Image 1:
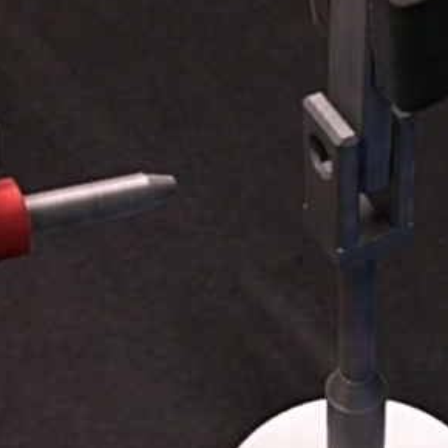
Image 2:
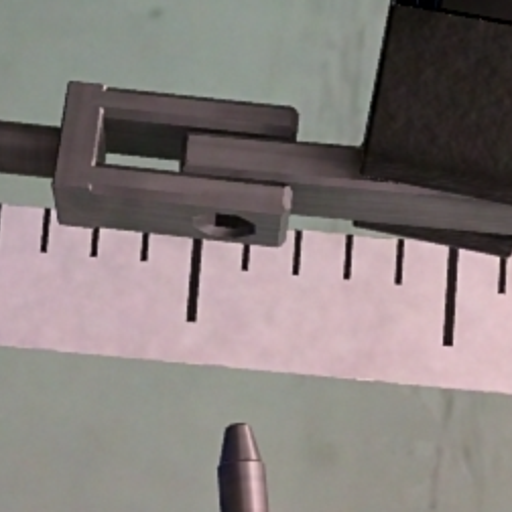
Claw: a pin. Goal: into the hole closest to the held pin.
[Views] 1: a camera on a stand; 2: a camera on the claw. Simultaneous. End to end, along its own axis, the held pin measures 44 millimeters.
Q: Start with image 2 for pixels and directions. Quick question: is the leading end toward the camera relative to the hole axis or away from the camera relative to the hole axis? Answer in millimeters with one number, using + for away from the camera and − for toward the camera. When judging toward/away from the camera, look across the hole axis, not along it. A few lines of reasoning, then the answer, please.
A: Image 2: leading end at [237, 425], hole at [224, 224]
Image 1: leading end at [174, 185], hole at [320, 156]
Let g be the gap along the axis, d the offset away from image 2's camera, and s the offset to the right in image 2
s ≈ 3.7 mm
In image 2 it looks 20.6 mm out along the axis: 0.93 g + 0.37 d = 20.6
In image 1 it looks -2.8 mm across the axis (down is positive): 0.72 d - 0.69 s = -2.8
Solving: g = 22.3 mm, d = -0.3 mm
=> -0.3

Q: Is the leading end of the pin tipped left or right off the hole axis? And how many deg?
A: left, 10°
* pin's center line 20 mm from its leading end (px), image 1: [31, 214]
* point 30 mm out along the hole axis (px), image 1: [125, 224]
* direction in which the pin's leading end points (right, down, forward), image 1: [0.83, -0.23, 0.51]
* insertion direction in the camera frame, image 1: [0.86, -0.35, 0.38]
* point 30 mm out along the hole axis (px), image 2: [194, 495]
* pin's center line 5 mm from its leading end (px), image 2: [241, 473]
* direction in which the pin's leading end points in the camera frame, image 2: [-0.04, -0.89, 0.46]
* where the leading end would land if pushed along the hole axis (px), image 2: [258, 227]
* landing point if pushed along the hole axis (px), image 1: [319, 135]

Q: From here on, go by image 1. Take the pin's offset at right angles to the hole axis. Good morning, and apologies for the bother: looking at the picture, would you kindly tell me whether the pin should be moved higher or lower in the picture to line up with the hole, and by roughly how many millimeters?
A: Lower, by 2.8 mm

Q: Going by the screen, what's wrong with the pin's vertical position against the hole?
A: It's high
